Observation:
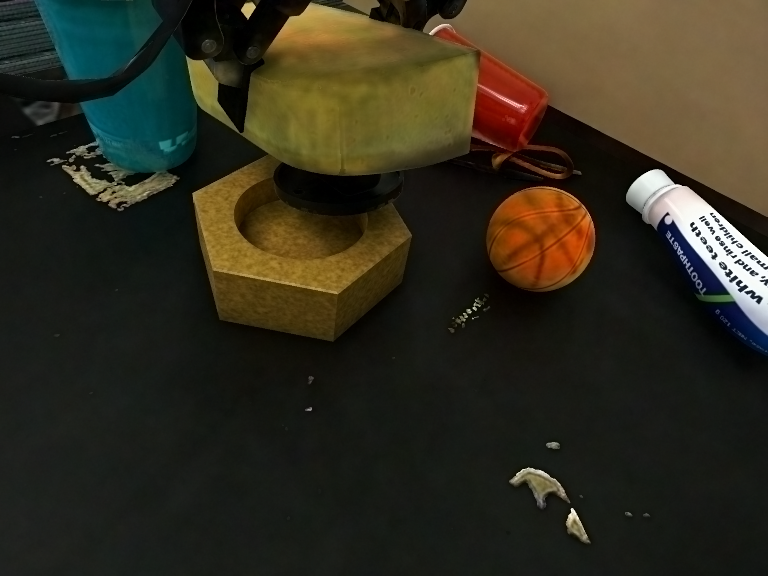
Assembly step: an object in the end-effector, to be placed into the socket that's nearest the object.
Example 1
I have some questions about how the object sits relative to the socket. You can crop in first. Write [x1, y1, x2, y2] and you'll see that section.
[70, 0, 450, 380]
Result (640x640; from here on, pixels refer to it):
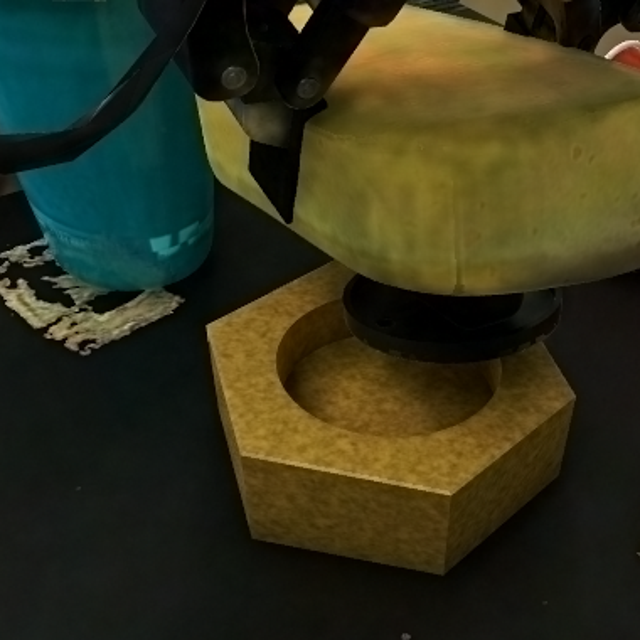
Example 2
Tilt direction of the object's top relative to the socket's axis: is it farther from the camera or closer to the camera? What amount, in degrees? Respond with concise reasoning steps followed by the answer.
If it were straight, the object would be seen about 54° from end-on
It's seen about 64° from end-on
Its top leans 64 - 54 = 10° farther from the camera, so its leading end points closer to the camera
Final answer: 10° farther
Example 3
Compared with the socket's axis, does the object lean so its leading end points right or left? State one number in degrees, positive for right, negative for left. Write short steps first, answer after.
Leading end at [453, 311]
50 mm back along its center line: [447, 153]
If it were straight, that would be at [466, 166]
The difference has a component of 18.7 px left
At about 3.52 px/mm, that's 18.7 / 3.52 = 5.3 mm
Its top leans asin(5.3 / 50) = 6° that way, so its leading end points right
Final answer: 6
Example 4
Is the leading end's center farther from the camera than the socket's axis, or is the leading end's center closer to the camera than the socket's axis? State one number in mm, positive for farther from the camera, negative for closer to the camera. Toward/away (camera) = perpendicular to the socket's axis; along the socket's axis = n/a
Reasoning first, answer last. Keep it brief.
Leading end at [453, 311], socket at [390, 359]
Gap along the axis ≈ 13.1 mm
Pushed straight in, it lands at [451, 343]
Its miss has a component of 20.4 px farther from the camera
Scale that way ≈ 1.94 px/mm
Offset = 20.4 / 1.94 = 10.5 mm
Final answer: 10.5
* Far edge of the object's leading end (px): [455, 267]
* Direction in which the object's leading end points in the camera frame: [-0.01, 0.80, 0.60]
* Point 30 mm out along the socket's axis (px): [392, 281]
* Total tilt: 12°
